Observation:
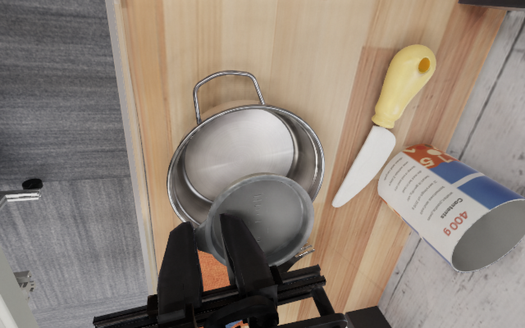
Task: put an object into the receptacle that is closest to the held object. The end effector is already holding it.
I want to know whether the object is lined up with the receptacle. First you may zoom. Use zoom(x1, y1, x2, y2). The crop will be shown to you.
zoom(100, 60, 360, 320)
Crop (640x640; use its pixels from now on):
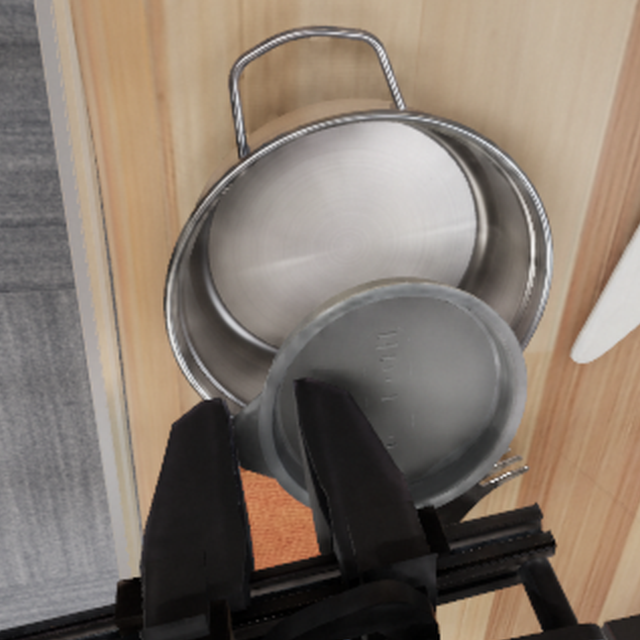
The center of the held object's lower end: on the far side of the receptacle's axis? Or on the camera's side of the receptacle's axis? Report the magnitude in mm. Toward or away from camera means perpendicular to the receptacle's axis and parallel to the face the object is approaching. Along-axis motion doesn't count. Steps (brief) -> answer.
Leading end at (390, 392), receptacle at (372, 303)
Gap along the axis ≈ 14.1 mm
Pushed straight in, it lands at (376, 356)
Its miss has a component of 50.7 px away from the camera
Scale that way ≈ 3.15 px/mm
Offset = 50.7 / 3.15 = 16.1 mm
Final answer: 16.1 mm to the far side
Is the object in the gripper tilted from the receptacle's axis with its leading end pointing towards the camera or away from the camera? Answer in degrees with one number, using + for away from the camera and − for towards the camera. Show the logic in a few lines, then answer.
Leading end at (390, 392)
10 mm back along its center line: (401, 415)
If it were straight, that would be at (401, 420)
The difference has a component of 4.1 px towards the camera
At about 3.16 px/mm, that's 4.1 / 3.16 = 1.3 mm
Its rear end leans asin(1.3 / 10) = 7° that way, so its leading end points away from the camera
Final answer: 7
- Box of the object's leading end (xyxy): [263, 275, 507, 494]
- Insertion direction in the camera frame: [-0.26, -0.48, 0.84]
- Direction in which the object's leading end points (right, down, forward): [-0.26, -0.36, 0.90]
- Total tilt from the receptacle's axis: 8°
